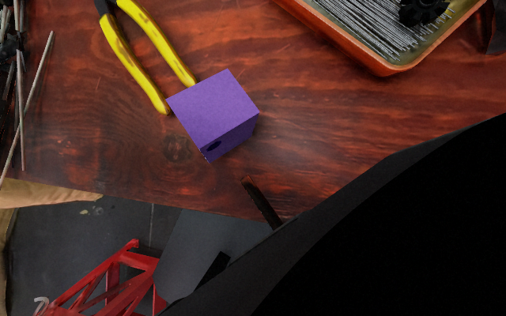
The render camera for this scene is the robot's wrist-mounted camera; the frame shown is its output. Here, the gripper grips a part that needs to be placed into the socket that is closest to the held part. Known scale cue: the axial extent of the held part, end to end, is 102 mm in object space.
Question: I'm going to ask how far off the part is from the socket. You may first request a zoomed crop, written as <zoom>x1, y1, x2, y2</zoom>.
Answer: <zoom>190, 120, 290, 220</zoom>
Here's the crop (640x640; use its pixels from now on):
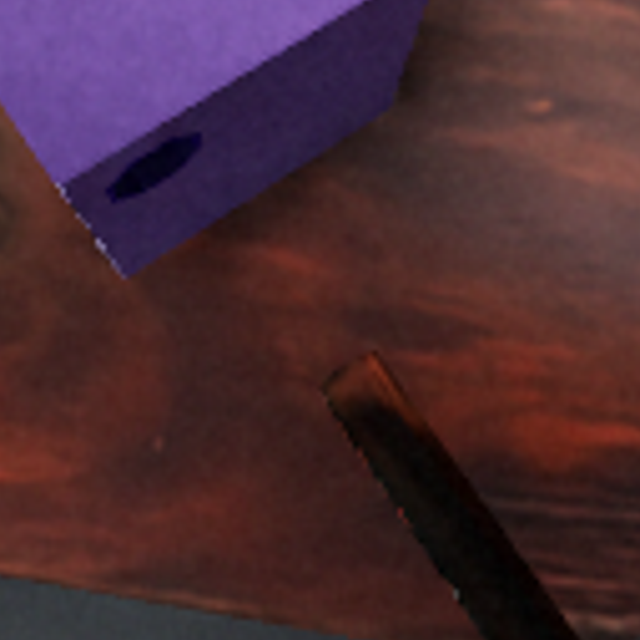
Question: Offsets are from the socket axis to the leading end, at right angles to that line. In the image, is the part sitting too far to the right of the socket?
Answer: Yes
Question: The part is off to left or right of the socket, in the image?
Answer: Right
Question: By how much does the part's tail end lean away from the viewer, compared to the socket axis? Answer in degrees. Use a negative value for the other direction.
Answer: -14
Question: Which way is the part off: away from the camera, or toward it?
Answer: away
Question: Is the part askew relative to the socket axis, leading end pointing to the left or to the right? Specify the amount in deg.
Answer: 0°
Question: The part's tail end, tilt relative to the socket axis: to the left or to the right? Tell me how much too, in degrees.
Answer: 0°
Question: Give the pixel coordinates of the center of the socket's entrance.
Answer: (155, 167)
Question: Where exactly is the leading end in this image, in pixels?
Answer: (348, 373)
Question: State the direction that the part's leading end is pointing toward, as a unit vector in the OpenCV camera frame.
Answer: [-0.57, -0.75, 0.34]
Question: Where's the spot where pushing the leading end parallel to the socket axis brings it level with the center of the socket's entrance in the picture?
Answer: (201, 161)
